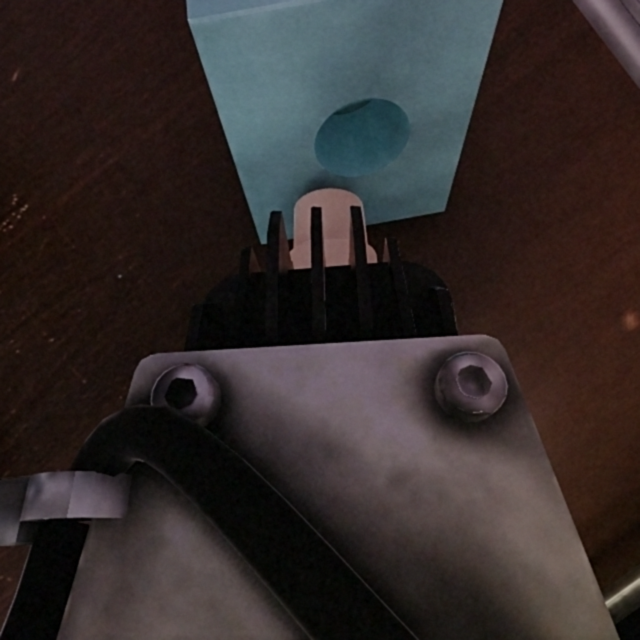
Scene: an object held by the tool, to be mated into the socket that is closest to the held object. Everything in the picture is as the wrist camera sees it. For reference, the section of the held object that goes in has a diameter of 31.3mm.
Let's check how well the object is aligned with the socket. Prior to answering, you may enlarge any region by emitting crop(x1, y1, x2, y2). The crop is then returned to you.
crop(180, 30, 440, 290)
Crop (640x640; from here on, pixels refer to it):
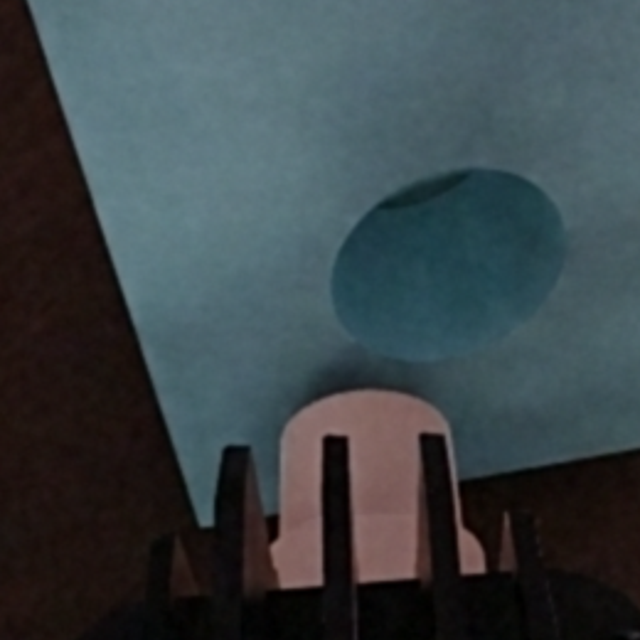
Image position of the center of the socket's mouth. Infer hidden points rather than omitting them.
(448, 274)
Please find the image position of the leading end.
(365, 435)
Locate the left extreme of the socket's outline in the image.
(333, 308)
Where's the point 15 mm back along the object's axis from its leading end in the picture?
(370, 528)
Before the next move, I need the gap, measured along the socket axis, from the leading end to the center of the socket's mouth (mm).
9 mm
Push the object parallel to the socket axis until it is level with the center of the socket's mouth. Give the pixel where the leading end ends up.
(354, 389)
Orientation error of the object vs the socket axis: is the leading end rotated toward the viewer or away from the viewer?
Toward
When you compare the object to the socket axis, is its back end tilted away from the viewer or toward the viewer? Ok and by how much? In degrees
Away, 6°
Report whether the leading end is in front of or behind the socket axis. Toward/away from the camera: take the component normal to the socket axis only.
Behind
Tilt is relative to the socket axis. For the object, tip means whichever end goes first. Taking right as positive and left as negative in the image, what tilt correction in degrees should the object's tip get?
-9°
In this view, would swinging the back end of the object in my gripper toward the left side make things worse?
Yes
